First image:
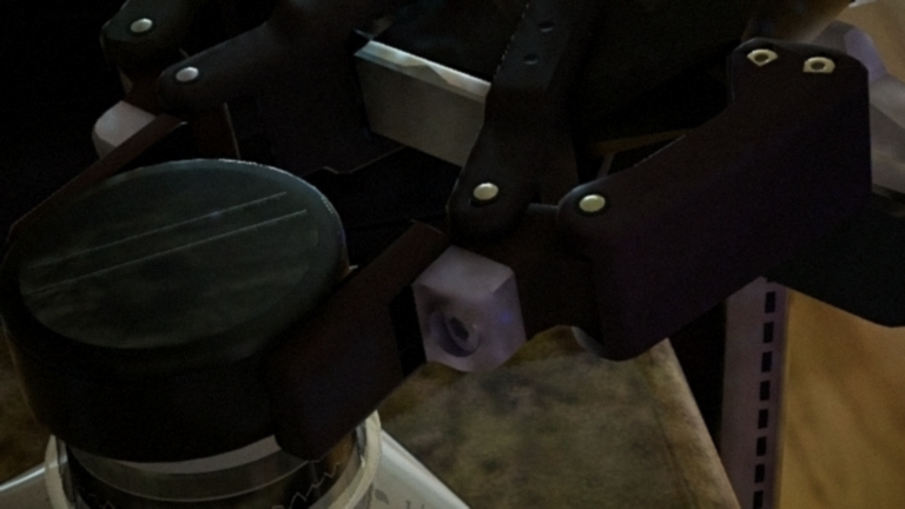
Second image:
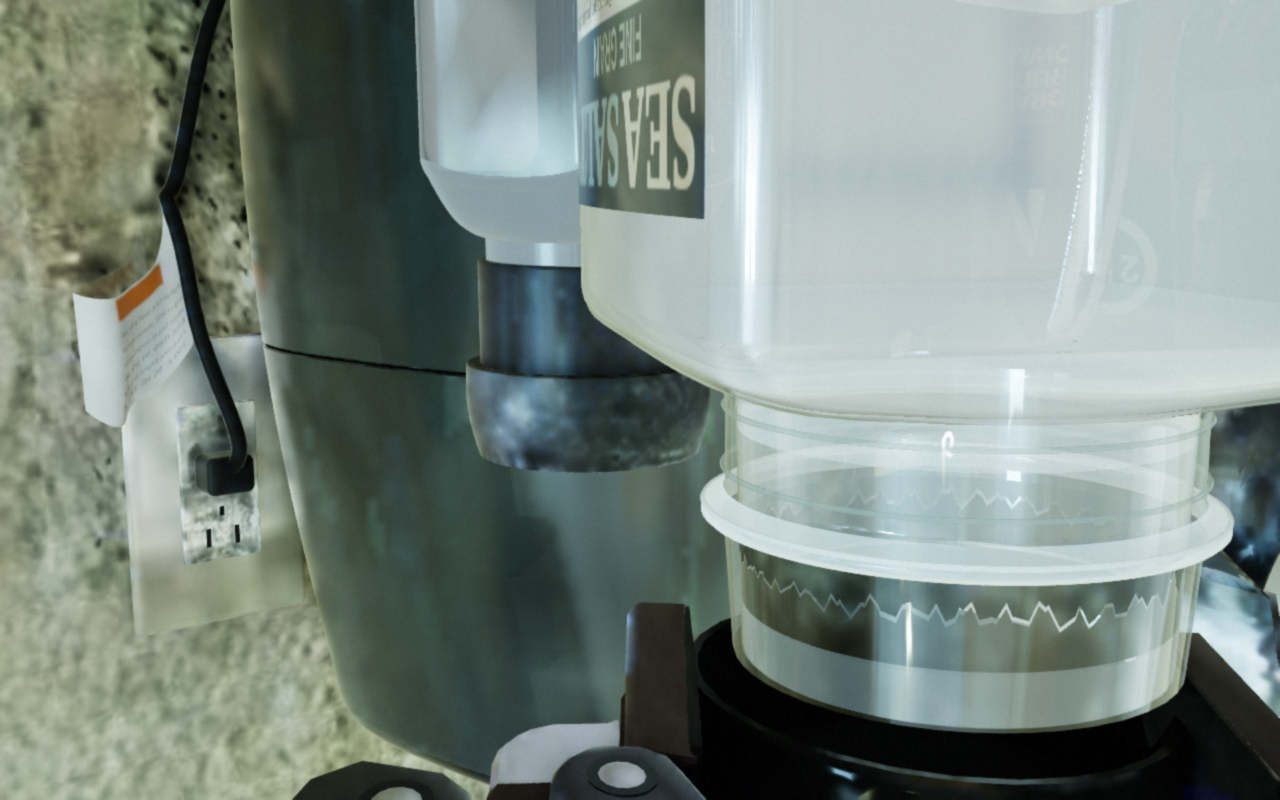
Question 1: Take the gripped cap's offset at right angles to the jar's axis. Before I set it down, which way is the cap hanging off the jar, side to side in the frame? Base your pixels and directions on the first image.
Left

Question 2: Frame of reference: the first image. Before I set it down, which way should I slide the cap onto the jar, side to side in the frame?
Right

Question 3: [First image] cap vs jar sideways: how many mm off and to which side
1 mm, left

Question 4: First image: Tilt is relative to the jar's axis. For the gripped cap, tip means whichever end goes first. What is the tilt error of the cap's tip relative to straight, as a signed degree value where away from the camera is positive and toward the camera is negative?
-3°

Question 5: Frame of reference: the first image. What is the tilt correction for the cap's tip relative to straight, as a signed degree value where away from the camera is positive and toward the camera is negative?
+3°

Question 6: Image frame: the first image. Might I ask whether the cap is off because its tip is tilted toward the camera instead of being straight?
Yes

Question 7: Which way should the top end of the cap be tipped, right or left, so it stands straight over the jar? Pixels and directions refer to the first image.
It should be tipped right.

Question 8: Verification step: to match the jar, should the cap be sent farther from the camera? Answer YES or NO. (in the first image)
NO

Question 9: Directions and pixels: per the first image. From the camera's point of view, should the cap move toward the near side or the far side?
Toward the near side.

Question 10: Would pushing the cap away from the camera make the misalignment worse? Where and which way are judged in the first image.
Yes
